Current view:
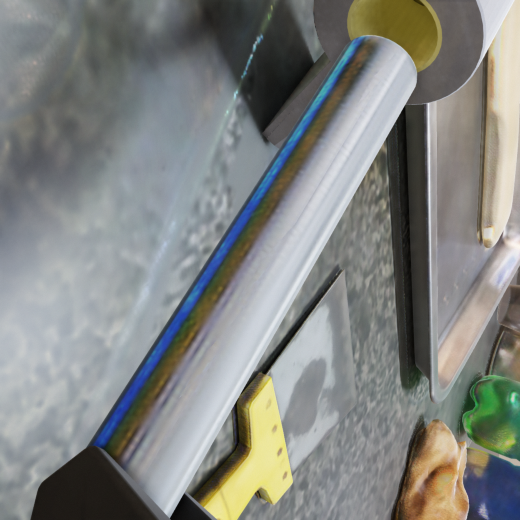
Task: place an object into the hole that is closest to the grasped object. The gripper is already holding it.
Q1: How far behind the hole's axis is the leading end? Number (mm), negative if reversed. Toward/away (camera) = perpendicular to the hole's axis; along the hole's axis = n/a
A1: -4
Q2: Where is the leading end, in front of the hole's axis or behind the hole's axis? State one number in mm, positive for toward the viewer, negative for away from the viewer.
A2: 4
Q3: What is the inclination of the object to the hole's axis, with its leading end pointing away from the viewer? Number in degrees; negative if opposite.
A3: -6
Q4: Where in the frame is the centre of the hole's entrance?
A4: (392, 32)
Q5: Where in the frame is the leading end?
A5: (379, 67)
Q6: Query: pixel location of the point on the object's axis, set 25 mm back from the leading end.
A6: (340, 131)
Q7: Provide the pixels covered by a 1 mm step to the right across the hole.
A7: 3.2
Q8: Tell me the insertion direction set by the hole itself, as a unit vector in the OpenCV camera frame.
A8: [0.50, -0.76, 0.41]
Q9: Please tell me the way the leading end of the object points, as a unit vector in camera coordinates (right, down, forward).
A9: [0.50, -0.81, 0.31]
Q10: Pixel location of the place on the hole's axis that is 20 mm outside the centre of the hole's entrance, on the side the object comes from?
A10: (365, 72)
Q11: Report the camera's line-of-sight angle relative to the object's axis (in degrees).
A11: 49
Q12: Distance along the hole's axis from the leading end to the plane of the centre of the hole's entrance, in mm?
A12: 20 mm
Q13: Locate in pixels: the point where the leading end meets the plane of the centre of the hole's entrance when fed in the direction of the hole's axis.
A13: (405, 28)
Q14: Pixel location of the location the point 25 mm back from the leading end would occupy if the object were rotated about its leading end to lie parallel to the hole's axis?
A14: (341, 124)
